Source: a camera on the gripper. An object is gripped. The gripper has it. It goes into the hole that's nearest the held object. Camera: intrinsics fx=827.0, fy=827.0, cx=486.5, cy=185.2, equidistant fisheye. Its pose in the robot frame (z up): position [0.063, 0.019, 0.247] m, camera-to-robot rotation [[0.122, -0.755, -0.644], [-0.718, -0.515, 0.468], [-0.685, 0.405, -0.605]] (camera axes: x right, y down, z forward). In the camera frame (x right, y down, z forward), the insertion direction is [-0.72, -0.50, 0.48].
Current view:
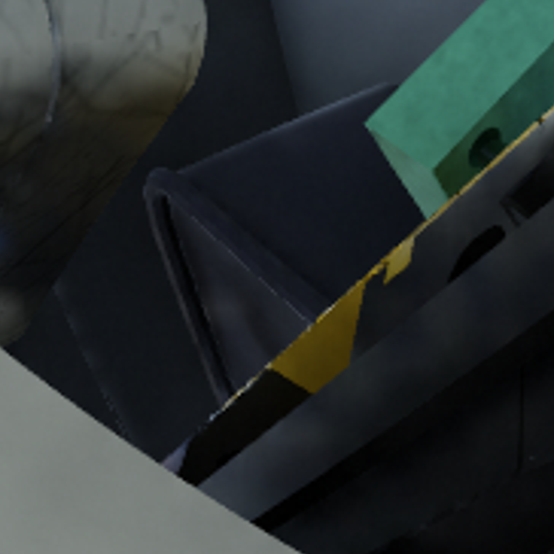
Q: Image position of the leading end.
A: [491, 154]
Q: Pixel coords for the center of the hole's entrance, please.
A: [485, 147]
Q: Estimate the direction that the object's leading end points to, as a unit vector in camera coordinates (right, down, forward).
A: [-0.63, -0.46, 0.63]
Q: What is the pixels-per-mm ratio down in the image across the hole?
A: 5.9
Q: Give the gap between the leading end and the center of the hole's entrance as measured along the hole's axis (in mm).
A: 1 mm
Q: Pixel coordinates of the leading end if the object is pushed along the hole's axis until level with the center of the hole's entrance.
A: [488, 152]
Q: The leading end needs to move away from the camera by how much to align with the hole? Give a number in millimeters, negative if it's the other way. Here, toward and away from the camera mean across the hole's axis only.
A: -2
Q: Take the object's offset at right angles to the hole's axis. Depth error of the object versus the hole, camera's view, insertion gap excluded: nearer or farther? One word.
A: farther
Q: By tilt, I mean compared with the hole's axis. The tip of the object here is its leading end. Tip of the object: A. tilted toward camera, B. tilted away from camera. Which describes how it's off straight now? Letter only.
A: B
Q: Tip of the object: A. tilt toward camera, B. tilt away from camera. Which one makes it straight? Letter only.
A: A
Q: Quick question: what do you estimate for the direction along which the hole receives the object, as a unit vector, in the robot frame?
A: [-0.02, 1.00, 0.00]
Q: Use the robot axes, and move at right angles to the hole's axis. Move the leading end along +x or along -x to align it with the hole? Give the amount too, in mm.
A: +x, 2 mm
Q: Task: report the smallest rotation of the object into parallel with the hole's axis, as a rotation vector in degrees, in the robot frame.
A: [8, 0, -7]
